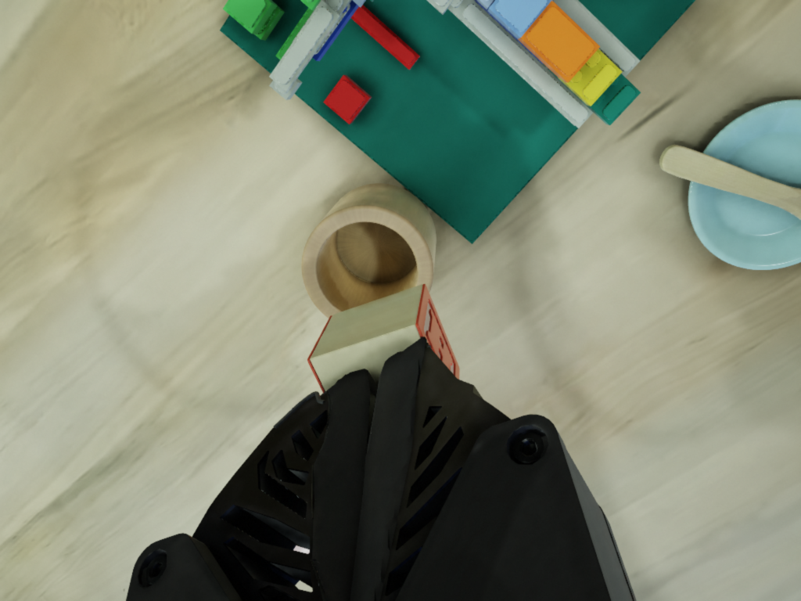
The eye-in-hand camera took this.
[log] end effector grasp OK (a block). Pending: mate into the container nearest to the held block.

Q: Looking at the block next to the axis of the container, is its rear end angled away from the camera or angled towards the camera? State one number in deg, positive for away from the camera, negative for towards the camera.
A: 1.6
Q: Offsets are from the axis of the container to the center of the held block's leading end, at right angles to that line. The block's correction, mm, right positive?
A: -17.2 mm
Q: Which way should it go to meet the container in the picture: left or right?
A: Left
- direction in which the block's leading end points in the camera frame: [0.10, -0.37, 0.92]
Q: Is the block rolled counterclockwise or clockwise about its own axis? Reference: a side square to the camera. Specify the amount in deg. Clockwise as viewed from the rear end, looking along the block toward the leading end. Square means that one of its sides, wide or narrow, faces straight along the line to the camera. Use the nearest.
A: counterclockwise, 34.7 degrees
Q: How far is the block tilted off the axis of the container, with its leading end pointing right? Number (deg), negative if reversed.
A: 1.0
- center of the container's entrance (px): (366, 272)
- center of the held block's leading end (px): (395, 341)
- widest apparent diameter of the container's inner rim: 102 px
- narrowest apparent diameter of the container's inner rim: 95 px
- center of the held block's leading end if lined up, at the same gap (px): (330, 358)
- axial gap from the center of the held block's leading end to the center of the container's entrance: 86.8 mm
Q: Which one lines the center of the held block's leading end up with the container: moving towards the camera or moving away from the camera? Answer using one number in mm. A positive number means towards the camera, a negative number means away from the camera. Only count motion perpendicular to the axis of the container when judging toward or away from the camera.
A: -11.9
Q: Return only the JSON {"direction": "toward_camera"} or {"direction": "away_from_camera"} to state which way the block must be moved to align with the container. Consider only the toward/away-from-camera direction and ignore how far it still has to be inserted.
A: {"direction": "away_from_camera"}
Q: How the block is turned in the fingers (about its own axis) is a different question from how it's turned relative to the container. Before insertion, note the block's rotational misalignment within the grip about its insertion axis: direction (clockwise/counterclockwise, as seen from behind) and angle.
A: Clockwise, 4.2°
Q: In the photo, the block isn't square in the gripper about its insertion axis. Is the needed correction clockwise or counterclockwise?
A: Counterclockwise
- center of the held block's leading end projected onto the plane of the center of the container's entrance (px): (412, 259)
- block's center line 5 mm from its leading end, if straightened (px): (394, 349)
